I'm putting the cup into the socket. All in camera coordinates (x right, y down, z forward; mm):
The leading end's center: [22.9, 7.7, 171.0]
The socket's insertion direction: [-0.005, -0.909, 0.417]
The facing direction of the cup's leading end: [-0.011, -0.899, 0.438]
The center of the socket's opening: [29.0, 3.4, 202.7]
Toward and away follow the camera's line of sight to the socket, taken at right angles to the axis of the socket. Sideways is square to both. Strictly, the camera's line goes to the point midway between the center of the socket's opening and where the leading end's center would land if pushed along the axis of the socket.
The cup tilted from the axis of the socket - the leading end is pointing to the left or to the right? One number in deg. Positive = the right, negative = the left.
-1

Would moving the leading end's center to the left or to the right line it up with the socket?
Right

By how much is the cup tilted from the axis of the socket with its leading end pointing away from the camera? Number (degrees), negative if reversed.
1

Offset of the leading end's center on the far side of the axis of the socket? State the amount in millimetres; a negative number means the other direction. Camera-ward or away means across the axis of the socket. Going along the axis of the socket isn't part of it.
-27.7
